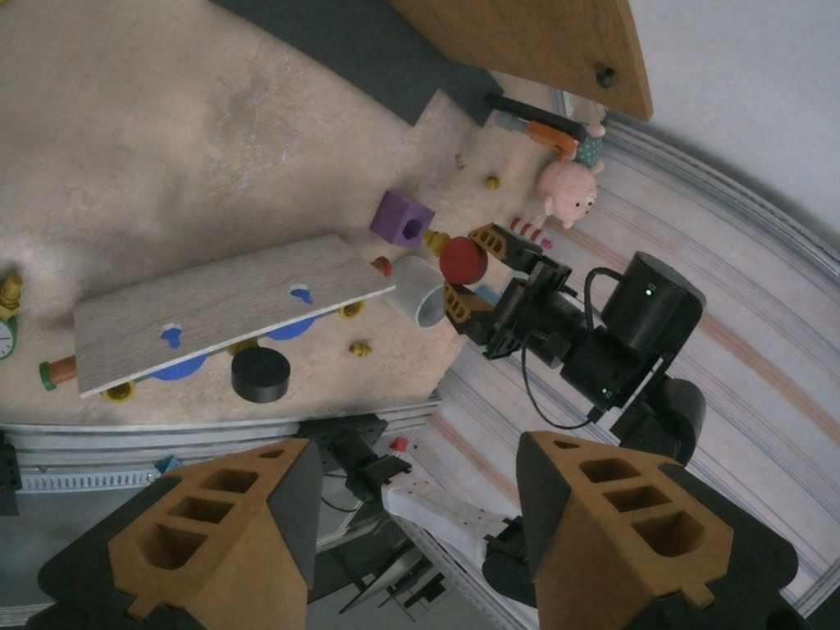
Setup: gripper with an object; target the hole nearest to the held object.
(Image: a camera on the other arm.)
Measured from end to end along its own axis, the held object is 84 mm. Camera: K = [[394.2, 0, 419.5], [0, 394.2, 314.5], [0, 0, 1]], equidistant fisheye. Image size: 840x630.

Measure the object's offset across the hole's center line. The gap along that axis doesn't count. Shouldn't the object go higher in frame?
No
